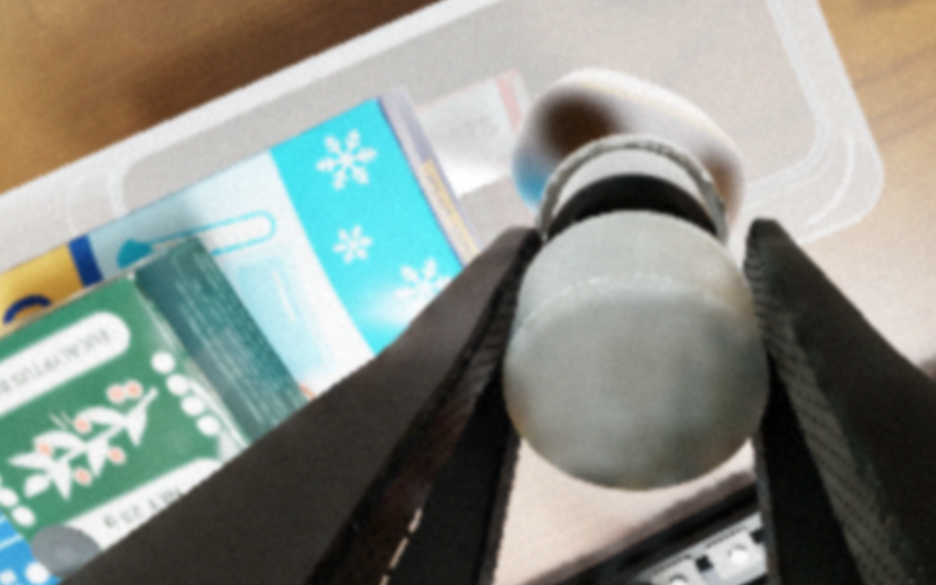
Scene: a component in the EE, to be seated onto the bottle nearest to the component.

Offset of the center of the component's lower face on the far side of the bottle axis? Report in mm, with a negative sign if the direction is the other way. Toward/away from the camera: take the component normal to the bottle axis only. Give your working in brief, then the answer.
Leading end at (635, 314), bottle at (632, 262)
Gap along the axis ≈ 4.1 mm
Pushed straight on, it lands at (634, 301)
Its miss has a component of 39.3 px further from the camera
Scale that way ≈ 7.13 px/mm
Offset = 39.3 / 7.13 = 5.5 mm
Answer: 5.5
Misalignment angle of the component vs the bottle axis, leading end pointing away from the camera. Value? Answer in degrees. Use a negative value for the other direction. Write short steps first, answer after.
If it were straight, the component would be seen about 24° from end-on
It's seen about 37° from end-on
Its back end leans 37 - 24 = 13° further from the camera, so its leading end points nearer to the camera
Answer: -13
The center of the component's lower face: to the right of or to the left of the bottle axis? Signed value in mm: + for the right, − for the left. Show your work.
Leading end at (635, 314), bottle at (632, 262)
Gap along the axis ≈ 4.1 mm
Pushed straight on, it lands at (634, 301)
Its miss has a component of 0.8 px to the right
Scale that way ≈ 7.33 px/mm
Offset = 0.8 / 7.33 = 0.1 mm
Answer: 0.1
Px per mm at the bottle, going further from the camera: 7.2
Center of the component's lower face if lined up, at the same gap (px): (632, 273)
